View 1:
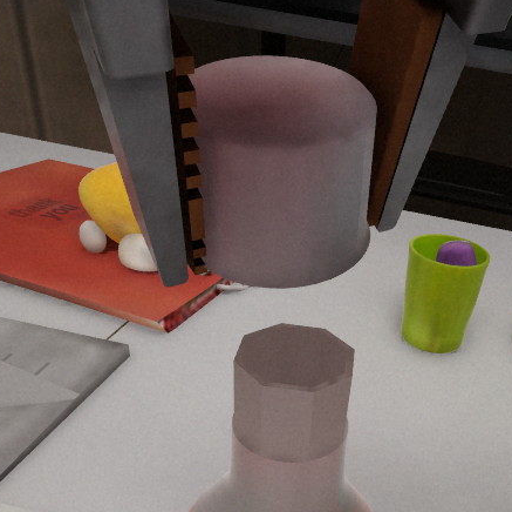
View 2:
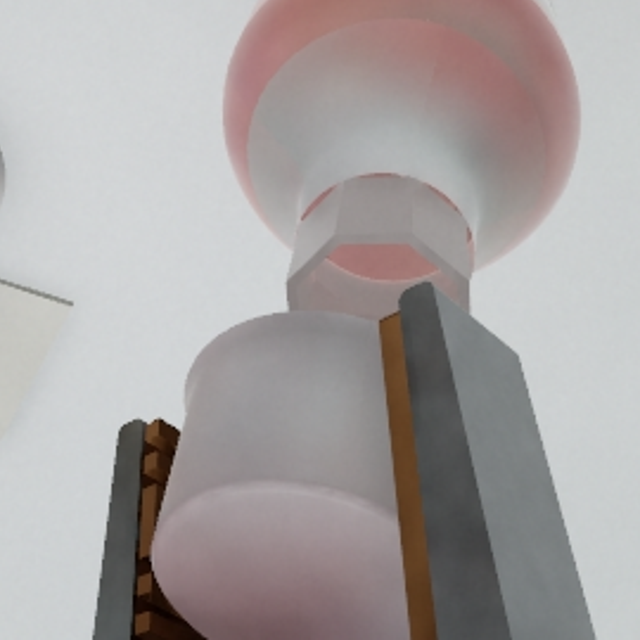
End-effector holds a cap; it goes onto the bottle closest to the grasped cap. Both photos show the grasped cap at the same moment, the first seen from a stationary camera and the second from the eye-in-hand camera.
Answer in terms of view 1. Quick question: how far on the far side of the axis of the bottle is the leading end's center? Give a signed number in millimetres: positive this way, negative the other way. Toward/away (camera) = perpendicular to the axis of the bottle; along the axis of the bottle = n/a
1.0
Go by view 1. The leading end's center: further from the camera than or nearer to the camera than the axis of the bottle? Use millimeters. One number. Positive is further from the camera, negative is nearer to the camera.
1.0
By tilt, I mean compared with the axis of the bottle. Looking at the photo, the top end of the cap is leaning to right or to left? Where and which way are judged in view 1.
left
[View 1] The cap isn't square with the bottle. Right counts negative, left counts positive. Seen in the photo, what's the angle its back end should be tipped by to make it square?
-4°
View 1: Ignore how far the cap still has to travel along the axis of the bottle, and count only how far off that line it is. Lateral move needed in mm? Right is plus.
4.4 mm
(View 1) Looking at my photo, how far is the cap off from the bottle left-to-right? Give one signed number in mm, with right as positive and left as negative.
-4.4 mm
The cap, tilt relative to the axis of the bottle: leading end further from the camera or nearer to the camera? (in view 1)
Further
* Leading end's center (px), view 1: (279, 228)
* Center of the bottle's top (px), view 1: (296, 354)
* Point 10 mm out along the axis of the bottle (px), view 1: (299, 310)
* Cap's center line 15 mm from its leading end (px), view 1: (276, 144)
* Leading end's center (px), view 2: (324, 419)
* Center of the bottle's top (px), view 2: (377, 314)
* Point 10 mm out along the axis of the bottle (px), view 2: (373, 354)
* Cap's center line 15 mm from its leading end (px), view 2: (308, 528)
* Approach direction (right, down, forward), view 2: [0.24, -0.37, 0.90]
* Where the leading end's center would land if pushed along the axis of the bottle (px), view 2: (341, 311)
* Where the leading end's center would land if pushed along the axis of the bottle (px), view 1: (273, 350)
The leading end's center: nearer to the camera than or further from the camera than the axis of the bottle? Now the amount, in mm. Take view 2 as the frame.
0.2 mm further
